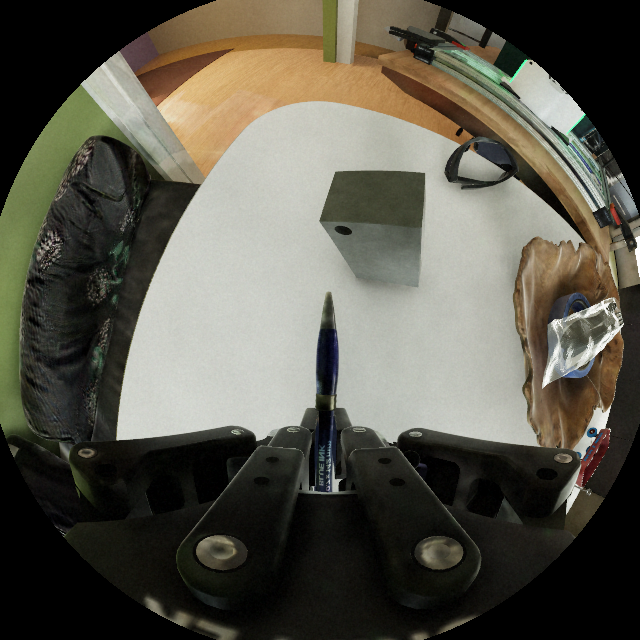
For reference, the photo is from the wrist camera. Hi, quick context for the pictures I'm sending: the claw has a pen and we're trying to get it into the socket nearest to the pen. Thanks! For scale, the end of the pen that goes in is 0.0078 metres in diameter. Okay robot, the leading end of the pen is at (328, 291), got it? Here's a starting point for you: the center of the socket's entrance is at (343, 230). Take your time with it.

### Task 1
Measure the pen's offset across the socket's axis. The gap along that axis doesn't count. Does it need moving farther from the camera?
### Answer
No.
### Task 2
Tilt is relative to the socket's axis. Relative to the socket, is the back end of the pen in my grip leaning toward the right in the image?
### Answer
Yes
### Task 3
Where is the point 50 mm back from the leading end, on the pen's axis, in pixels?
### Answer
(326, 390)
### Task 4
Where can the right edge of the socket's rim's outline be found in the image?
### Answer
(351, 232)
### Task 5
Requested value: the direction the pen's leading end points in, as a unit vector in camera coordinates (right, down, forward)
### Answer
[0.02, -0.99, 0.11]
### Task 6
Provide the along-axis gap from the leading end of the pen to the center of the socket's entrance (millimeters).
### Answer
33.0 mm
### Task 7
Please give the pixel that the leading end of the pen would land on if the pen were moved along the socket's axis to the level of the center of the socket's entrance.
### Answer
(343, 235)
